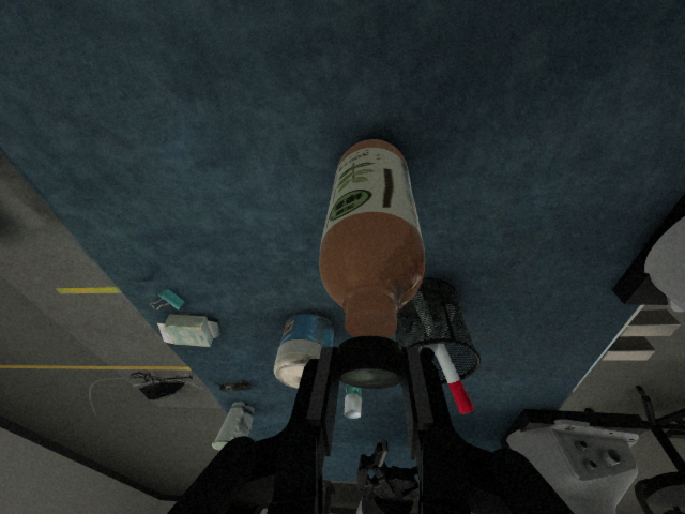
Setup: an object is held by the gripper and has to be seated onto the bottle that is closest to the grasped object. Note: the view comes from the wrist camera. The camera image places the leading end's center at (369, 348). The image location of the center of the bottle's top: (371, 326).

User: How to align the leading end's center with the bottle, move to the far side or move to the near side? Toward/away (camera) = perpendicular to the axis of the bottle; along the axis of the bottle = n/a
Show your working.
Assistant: Leading end at (369, 348), bottle at (371, 326)
Gap along the axis ≈ 10.3 mm
Pushed straight on, it lands at (369, 330)
Its miss has a component of 3.5 px to the far side
Scale that way ≈ 1.23 px/mm
Offset = 3.5 / 1.23 = 2.8 mm
Final answer: near side

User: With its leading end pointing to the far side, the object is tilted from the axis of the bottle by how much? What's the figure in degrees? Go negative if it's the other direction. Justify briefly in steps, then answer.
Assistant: Leading end at (369, 348)
10 mm back along its center line: (369, 369)
If it were straight, that would be at (369, 368)
The difference has a component of 1.8 px to the far side
At about 1.16 px/mm, that's 1.8 / 1.16 = 1.6 mm
Its back end leans asin(1.6 / 10) = 9° that way, so its leading end points to the near side
Final answer: -9

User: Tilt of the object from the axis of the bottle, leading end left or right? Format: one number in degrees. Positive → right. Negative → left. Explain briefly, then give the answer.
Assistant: Leading end at (369, 348)
10 mm back along its center line: (369, 369)
If it were straight, that would be at (369, 368)
The difference has a component of 0.1 px left
At about 2.24 px/mm, that's 0.1 / 2.24 = 0.0 mm
Its back end leans asin(0.0 / 10) = 0° that way
Final answer: 0
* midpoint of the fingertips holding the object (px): (369, 372)
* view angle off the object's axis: 66 degrees
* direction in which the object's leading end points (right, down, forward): [0.08, -0.75, 0.66]
